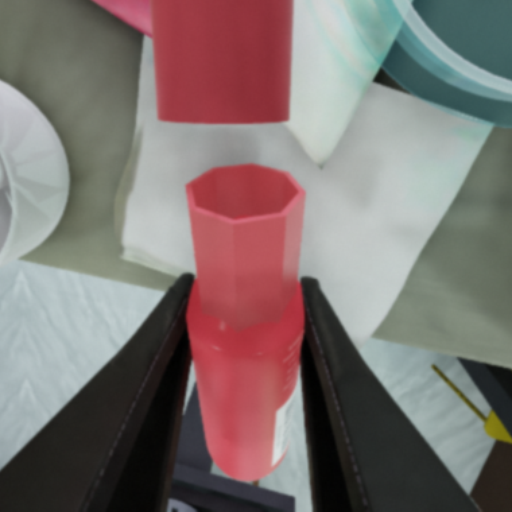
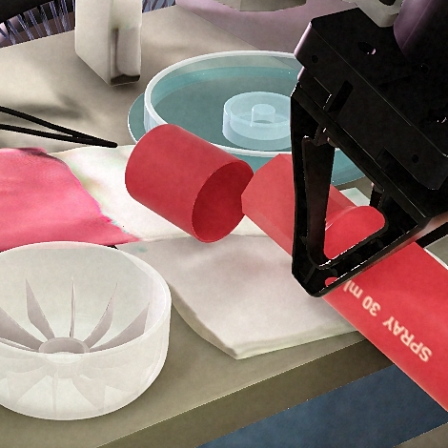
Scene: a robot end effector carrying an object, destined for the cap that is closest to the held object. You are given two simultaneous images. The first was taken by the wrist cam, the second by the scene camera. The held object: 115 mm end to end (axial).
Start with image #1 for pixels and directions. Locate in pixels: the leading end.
(244, 188)
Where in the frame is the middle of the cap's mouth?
(224, 119)
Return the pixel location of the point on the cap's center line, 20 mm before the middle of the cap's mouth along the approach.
(225, 192)
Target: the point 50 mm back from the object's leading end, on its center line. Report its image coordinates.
(246, 326)
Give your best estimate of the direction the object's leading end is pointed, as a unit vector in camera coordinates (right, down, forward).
[-0.01, -0.87, -0.49]
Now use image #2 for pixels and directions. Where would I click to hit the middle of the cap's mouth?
(223, 201)
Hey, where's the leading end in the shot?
(269, 183)
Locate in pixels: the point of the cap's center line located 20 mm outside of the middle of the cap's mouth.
(262, 224)
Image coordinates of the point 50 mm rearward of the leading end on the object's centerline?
(367, 269)
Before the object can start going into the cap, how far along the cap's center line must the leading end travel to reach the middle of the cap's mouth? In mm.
15 mm
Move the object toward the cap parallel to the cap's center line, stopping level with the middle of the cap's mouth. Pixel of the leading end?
(239, 166)
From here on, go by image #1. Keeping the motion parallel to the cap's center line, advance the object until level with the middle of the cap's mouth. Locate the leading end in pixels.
(244, 122)
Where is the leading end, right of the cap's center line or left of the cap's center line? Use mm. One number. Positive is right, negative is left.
5
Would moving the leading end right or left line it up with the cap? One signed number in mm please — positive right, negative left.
-5
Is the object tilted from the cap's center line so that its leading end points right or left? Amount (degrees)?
Left, 2°
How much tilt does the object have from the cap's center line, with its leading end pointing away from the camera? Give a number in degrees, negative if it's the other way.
-13
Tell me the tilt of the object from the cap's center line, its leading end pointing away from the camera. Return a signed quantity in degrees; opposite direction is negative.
-13
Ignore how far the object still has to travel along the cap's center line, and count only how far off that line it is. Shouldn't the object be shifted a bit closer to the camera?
No
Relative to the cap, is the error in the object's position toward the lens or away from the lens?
Toward the lens
